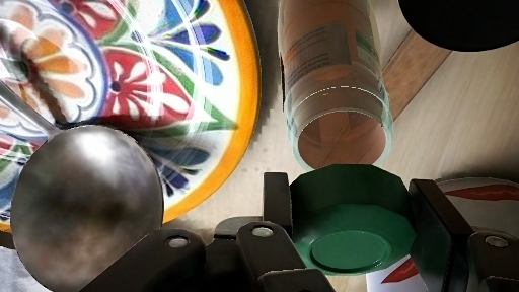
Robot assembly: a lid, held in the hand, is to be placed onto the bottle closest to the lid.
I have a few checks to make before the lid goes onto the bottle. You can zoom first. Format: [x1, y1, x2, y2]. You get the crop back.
[230, 32, 490, 292]
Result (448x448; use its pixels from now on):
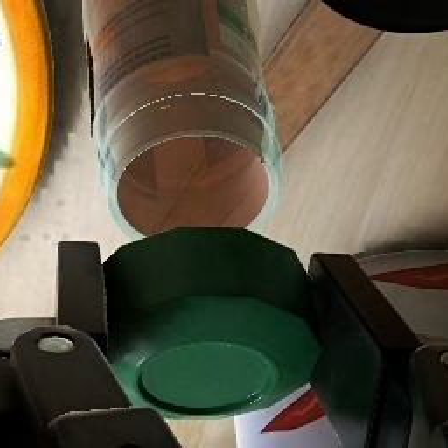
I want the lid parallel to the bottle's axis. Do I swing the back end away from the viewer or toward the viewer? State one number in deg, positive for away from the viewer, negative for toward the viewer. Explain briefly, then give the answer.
If it were straight, the lid would be seen about 49° from end-on
It's seen about 54° from end-on
Its back end leans 54 - 49 = 5° away from the viewer, so its leading end points toward the viewer
=> -5
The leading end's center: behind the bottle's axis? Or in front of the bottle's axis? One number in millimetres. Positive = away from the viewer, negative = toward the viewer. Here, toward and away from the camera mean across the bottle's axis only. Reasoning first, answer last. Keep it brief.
Leading end at (196, 297), bottle at (192, 196)
Gap along the axis ≈ 25.2 mm
Pushed straight on, it lands at (185, 203)
Its miss has a component of 5.9 px away from the viewer
Scale that way ≈ 3.62 px/mm
Offset = 5.9 / 3.62 = 1.6 mm
=> 1.6
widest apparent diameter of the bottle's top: 176 px
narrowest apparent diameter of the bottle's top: 128 px
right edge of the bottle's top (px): (281, 185)
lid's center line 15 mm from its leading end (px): (203, 368)
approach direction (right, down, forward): [0.03, -0.67, 0.74]
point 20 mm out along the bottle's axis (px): (202, 269)
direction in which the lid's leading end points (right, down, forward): [0.02, -0.74, 0.67]
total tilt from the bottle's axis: 5°
